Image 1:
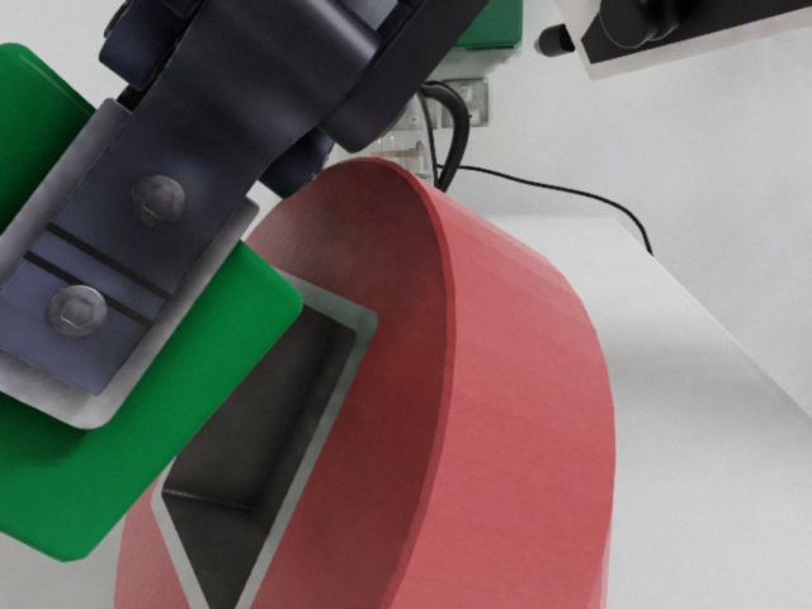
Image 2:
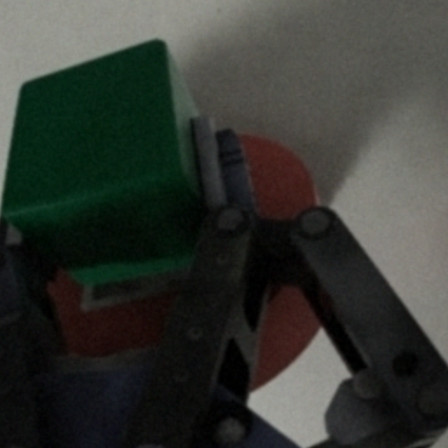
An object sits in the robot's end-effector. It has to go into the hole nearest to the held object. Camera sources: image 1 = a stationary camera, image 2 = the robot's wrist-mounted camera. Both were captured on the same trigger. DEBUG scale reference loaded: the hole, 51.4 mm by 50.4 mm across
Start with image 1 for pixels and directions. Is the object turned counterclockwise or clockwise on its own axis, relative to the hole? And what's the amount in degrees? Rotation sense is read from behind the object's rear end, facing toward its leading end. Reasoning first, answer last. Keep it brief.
Across its leading end, its midline runs from (77, 498) to (272, 280)
Matched to the hole, that would run from (77, 499) to (271, 279)
So it's rolled about 2° clockwise
Answer: clockwise, 2°
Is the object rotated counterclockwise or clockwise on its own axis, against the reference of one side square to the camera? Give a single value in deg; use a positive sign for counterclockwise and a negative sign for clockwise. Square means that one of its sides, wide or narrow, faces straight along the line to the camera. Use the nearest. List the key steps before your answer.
Across its leading end, its midline runs from (77, 498) to (272, 280)
Square to the camera, that would run from (78, 507) to (265, 278)
So it's rolled about 9° clockwise
Answer: -9
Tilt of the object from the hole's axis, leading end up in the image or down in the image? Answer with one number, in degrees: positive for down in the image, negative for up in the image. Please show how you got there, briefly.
Leading end at (178, 385)
10 mm back along its center line: (131, 351)
If it were straight, that would be at (122, 368)
The difference has a component of 18.5 px up in the image
At about 6.01 px/mm, that's 18.5 / 6.01 = 3.1 mm
Its rear end leans asin(3.1 / 10) = 18° that way, so its leading end points down in the image
Answer: +18
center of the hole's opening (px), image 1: (242, 426)
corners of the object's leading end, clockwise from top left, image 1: (243, 262), (313, 304), (75, 577), (78, 444)
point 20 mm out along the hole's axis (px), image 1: (137, 396)
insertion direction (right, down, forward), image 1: [0.76, 0.36, 0.55]
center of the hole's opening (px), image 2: (161, 231)
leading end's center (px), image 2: (149, 209)
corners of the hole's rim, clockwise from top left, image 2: (106, 205), (220, 166), (234, 262), (91, 301)
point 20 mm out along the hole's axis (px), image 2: (136, 192)
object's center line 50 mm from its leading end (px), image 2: (85, 120)
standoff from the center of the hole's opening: 13.8 mm
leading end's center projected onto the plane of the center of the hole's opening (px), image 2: (165, 235)
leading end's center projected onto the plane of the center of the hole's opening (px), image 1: (247, 406)
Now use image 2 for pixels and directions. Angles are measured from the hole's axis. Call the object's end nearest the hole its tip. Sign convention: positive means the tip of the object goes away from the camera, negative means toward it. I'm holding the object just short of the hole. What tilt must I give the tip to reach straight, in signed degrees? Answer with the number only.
-18
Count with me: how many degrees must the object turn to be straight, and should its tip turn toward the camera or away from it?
18 degrees, toward the camera.
